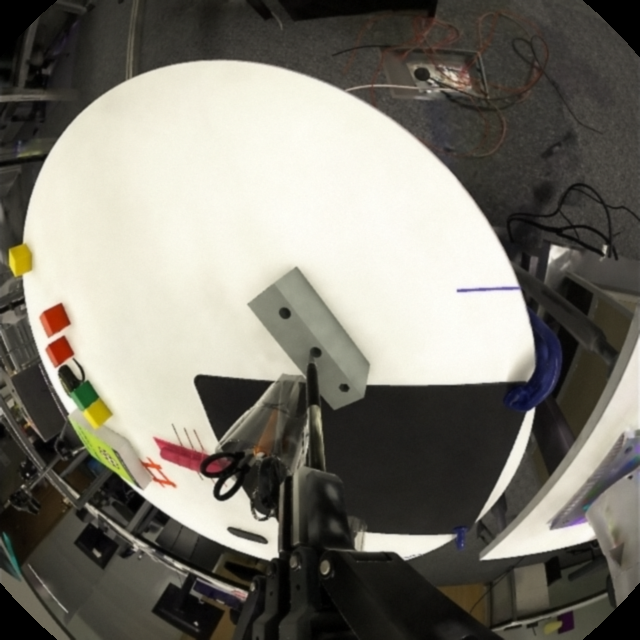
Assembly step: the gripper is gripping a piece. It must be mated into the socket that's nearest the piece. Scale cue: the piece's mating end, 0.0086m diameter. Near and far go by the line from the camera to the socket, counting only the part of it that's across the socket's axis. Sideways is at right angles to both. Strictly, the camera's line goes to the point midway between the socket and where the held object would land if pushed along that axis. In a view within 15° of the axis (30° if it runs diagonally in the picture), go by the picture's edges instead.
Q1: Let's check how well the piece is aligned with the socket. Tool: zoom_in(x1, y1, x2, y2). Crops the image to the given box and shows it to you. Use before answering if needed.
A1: zoom_in(260, 320, 360, 420)
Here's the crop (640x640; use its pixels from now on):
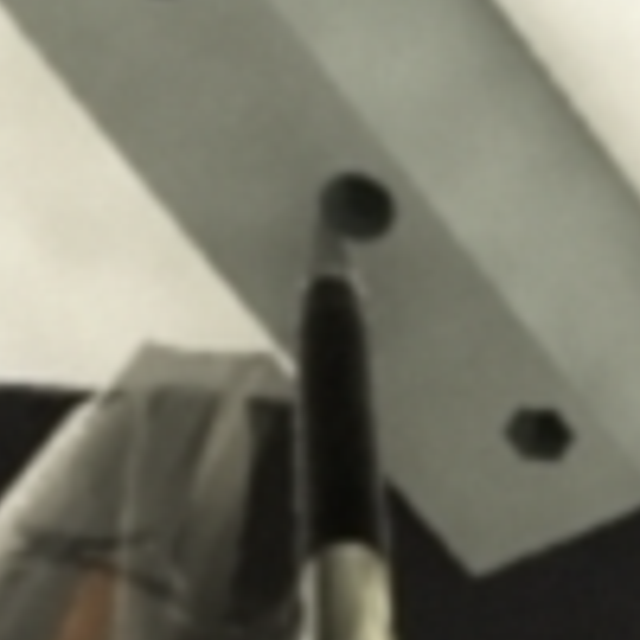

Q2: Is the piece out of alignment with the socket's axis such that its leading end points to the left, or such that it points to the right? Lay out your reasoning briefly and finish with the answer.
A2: Leading end at (326, 214)
50 mm back along its center line: (339, 457)
If it were straight, that would be at (196, 451)
The difference has a component of 127.9 px to the right
At about 9.63 px/mm, that's 127.9 / 9.63 = 13.3 mm
Its rear end leans asin(13.3 / 50) = 15° that way, so its leading end points to the left
=> left

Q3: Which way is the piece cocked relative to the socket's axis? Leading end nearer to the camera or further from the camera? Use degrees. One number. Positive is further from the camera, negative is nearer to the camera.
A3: 8

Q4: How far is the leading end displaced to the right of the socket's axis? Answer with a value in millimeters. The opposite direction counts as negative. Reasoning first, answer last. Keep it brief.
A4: Leading end at (326, 214), socket at (356, 207)
Gap along the axis ≈ 2.6 mm
Pushed straight in, it lands at (332, 204)
Its miss has a component of 23.1 px to the left
Scale that way ≈ 7.83 px/mm
Offset = 23.1 / 7.83 = 3.0 mm
=> -3.0
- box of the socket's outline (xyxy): [319, 173, 395, 241]
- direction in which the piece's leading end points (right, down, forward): [-0.05, -0.40, 0.91]
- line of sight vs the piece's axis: 30 degrees
